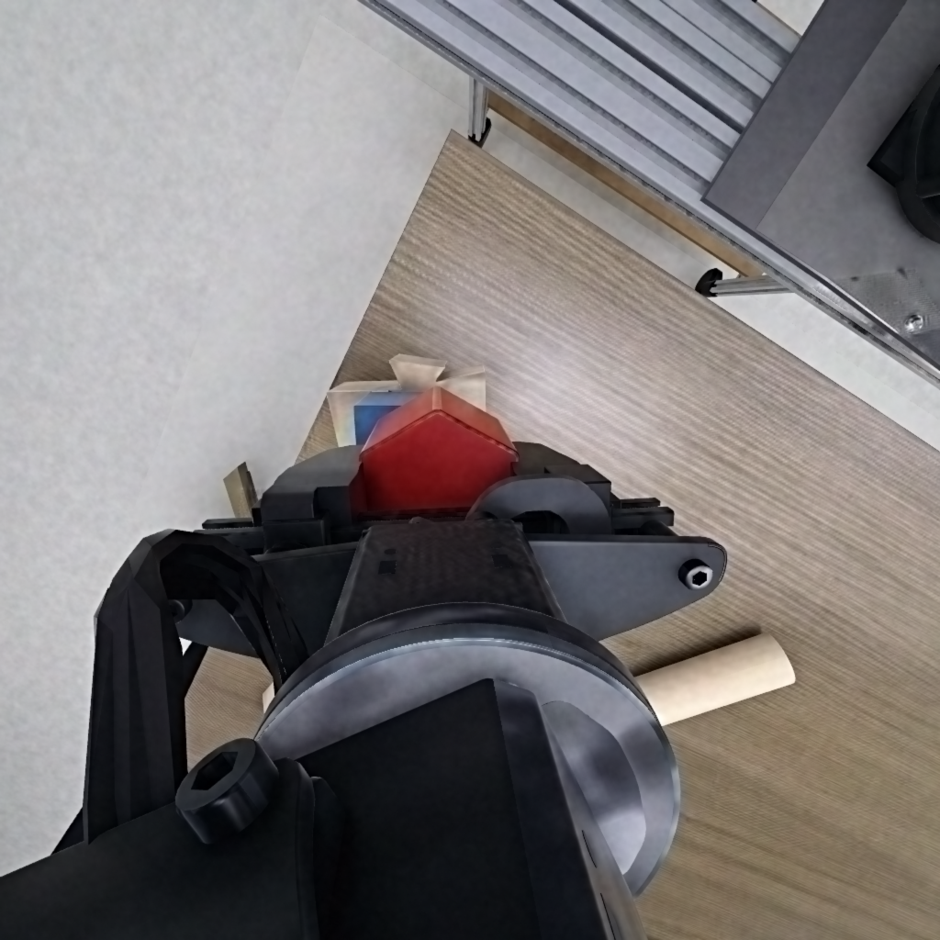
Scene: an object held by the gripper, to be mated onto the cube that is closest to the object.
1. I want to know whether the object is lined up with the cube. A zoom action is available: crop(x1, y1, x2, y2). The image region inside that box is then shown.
crop(290, 300, 570, 580)
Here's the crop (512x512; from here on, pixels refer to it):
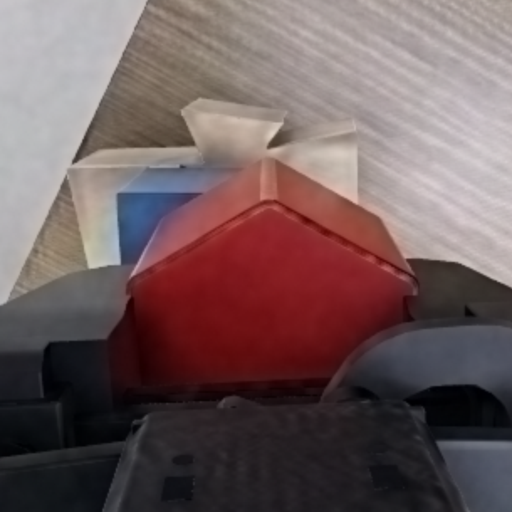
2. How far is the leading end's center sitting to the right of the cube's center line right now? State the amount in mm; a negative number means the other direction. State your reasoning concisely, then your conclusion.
Leading end at [270, 280], cube at [202, 275]
Gap along the axis ≈ 3.9 mm
Pushed straight on, it lands at [272, 274]
Its miss has a component of 66.5 px to the right
Scale that way ≈ 5.48 px/mm
Offset = 66.5 / 5.48 = 12.1 mm
Answer: +12.1
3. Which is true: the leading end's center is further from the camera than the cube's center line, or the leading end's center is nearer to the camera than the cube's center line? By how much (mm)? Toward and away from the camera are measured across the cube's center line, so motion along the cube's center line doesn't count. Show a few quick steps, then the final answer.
Leading end at [270, 280], cube at [202, 275]
Gap along the axis ≈ 3.9 mm
Pushed straight on, it lands at [272, 274]
Its miss has a component of 21.8 px nearer to the camera
Scale that way ≈ 5.22 px/mm
Offset = 21.8 / 5.22 = 4.2 mm
Answer: Nearer, 4.2 mm
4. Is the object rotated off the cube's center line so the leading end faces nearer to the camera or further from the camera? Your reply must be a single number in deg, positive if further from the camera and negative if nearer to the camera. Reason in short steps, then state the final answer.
Leading end at [270, 280]
30 mm back along its center line: [271, 335]
If it were straight, that would be at [260, 336]
The difference has a component of 4.6 px nearer to the camera
At about 6.37 px/mm, that's 4.6 / 6.37 = 0.7 mm
Its rear end leans asin(0.7 / 30) = 1° that way, so its leading end points further from the camera
Answer: +1
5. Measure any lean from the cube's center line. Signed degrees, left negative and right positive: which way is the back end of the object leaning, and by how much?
+3°
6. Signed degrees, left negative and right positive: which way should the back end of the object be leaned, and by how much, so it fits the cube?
-3°
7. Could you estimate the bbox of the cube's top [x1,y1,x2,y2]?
[113, 191, 285, 353]
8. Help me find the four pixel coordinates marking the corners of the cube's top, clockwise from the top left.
[113, 191], [283, 191], [285, 353], [125, 353]
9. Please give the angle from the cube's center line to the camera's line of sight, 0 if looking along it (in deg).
17°
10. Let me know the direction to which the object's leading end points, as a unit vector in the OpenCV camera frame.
[-0.07, -0.30, 0.95]
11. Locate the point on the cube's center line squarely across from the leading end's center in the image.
[199, 280]
